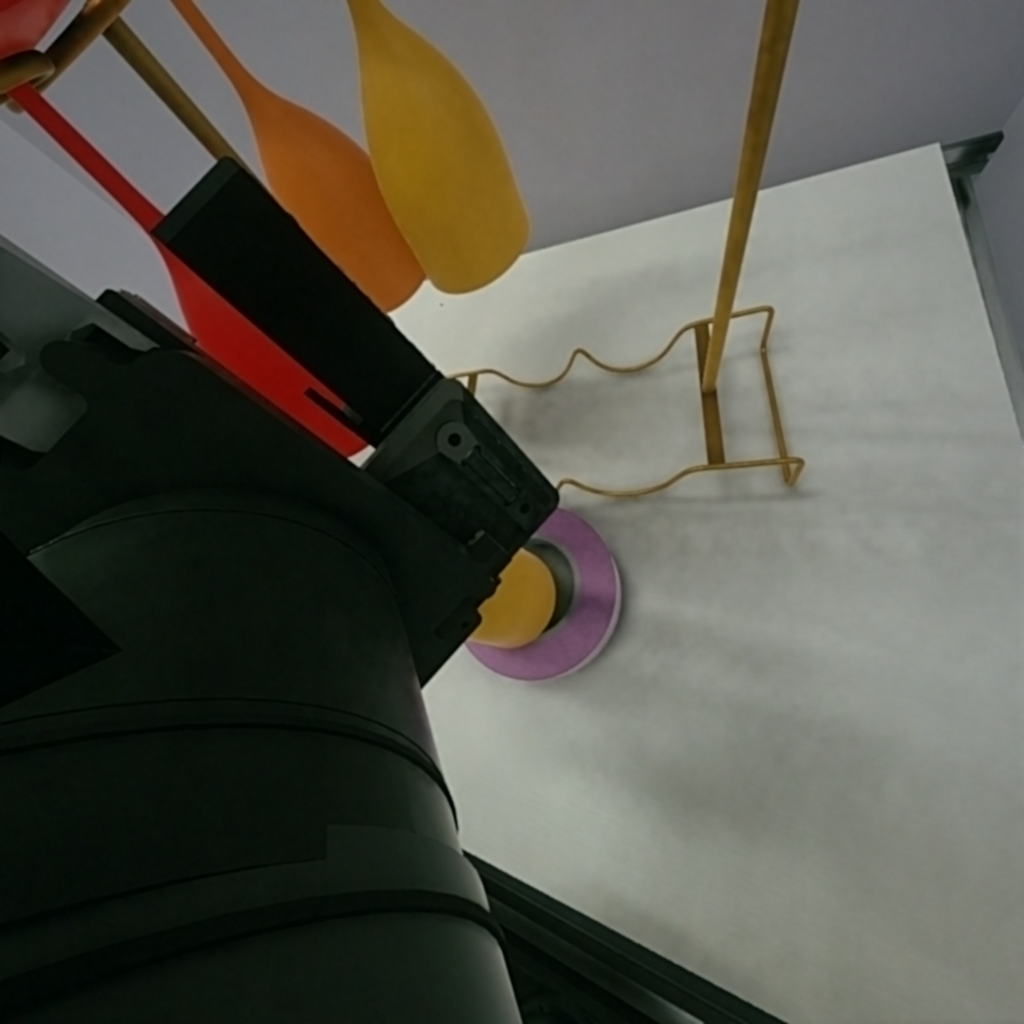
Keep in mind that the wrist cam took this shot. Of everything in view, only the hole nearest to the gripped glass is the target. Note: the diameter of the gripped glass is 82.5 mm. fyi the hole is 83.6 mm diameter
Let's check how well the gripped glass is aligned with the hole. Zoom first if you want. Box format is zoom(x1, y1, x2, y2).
zoom(420, 490, 630, 700)
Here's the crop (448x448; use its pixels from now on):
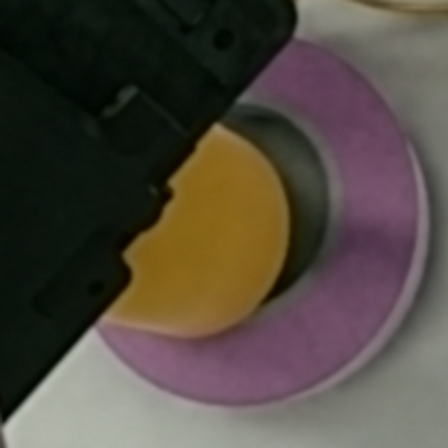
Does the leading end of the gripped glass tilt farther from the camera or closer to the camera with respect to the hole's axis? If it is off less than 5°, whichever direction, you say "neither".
neither
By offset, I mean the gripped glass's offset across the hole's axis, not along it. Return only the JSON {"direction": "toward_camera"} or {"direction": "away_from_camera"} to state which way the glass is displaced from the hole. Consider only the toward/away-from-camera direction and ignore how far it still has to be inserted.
{"direction": "away_from_camera"}
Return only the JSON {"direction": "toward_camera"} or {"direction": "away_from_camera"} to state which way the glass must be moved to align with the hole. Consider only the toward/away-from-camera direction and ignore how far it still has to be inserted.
{"direction": "toward_camera"}
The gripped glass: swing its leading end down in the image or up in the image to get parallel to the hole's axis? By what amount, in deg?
0°
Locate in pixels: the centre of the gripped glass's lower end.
(190, 227)
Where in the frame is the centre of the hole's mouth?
(226, 201)
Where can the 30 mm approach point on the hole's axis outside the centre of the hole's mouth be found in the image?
(199, 187)
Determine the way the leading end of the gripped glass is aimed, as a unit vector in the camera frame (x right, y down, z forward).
[0.38, 0.36, 0.85]
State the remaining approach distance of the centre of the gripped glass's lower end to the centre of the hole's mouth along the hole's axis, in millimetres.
2 mm
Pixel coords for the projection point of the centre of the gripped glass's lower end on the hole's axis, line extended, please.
(225, 201)
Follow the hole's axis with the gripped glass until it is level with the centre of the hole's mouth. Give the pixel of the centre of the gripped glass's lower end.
(191, 227)
